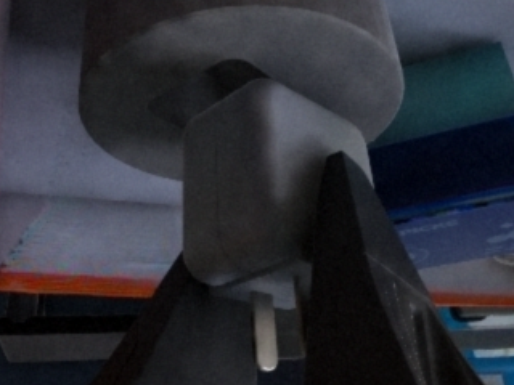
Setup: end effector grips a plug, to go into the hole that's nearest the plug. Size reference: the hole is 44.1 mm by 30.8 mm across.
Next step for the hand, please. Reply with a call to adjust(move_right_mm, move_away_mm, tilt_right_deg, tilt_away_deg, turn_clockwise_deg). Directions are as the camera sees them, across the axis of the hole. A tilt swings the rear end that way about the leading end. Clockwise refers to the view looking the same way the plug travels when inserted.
adjust(-7.7, 2.8, 1, 0, 7)
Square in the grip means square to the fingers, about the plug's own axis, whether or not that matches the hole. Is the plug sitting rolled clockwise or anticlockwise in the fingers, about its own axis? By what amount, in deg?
Anticlockwise, 7.6 degrees
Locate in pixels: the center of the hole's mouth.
(244, 116)
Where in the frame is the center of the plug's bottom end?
(275, 119)
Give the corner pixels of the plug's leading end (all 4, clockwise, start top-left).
(187, 116), (262, 68), (358, 122), (285, 159)
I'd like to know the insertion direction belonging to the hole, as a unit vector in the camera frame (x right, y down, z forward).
[-0.09, -0.86, 0.51]
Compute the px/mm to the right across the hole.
3.9
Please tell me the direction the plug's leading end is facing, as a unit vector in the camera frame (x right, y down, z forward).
[-0.08, -0.85, 0.51]
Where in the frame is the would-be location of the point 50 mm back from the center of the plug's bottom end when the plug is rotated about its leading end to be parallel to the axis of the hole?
(297, 322)
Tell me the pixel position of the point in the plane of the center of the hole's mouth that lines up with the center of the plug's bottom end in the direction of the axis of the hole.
(274, 108)
